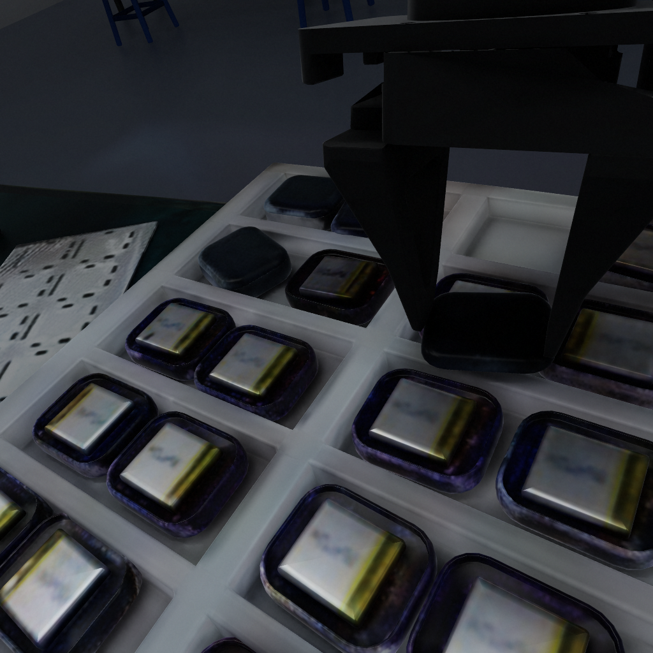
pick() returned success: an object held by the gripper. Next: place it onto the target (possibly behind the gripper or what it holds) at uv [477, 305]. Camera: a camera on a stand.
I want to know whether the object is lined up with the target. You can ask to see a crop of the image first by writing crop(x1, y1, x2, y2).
crop(390, 260, 610, 480)
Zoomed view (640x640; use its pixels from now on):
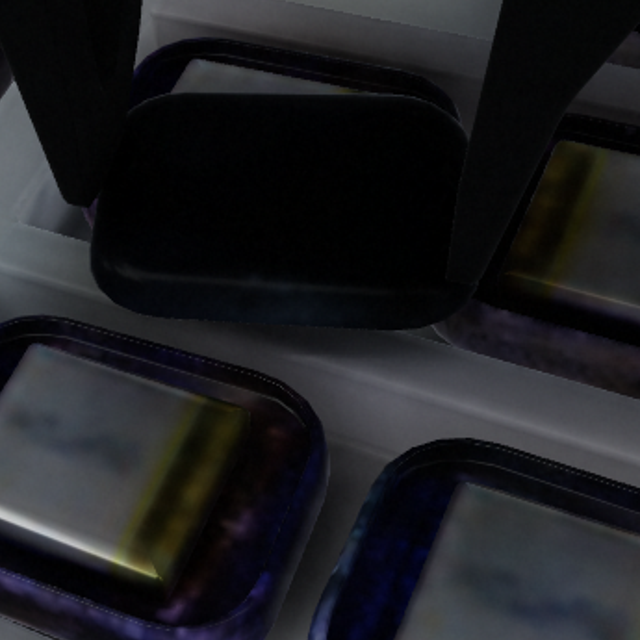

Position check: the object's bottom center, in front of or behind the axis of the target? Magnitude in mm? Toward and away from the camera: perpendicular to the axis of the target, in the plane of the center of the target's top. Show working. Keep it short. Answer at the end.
Bottom at [280, 206], target at [254, 131]
Gap along the axis ≈ 4.5 mm
Pushed straight on, it lands at [281, 230]
Its miss has a component of 99.3 px toward the viewer
Scale that way ≈ 5.27 px/mm
Offset = 99.3 / 5.27 = 18.8 mm
Answer: 18.8 mm in front

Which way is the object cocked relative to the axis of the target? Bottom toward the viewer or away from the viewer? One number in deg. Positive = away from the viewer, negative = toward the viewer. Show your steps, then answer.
If it were straight, the object would be seen about 44° from end-on
It's seen about 42° from end-on
Its tail end leans 44 - 42 = 2° toward the viewer, so its bottom points away from the viewer
Answer: 2

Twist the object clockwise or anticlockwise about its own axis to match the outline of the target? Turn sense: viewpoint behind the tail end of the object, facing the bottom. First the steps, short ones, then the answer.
Across its bottom, its midline runs from [97, 200] to [477, 212]
Matched to the target, that would run from [112, 161] to [469, 256]
So it's rolled about 18° anticlockwise
Answer: clockwise

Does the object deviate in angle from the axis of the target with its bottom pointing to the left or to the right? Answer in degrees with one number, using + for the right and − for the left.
-1

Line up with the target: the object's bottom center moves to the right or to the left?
left

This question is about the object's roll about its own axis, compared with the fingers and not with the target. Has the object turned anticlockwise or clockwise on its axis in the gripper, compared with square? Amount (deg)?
11° anticlockwise

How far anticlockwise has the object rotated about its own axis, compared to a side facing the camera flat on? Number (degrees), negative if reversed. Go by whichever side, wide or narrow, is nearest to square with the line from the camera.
-2
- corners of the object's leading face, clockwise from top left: [113, 99], [471, 103], [484, 337], [79, 315]
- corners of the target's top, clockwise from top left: [191, 51], [393, 92], [326, 224], [115, 171]
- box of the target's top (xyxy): [115, 51, 393, 224]
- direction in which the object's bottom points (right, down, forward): [0.21, 0.68, 0.70]
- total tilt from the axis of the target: 2°
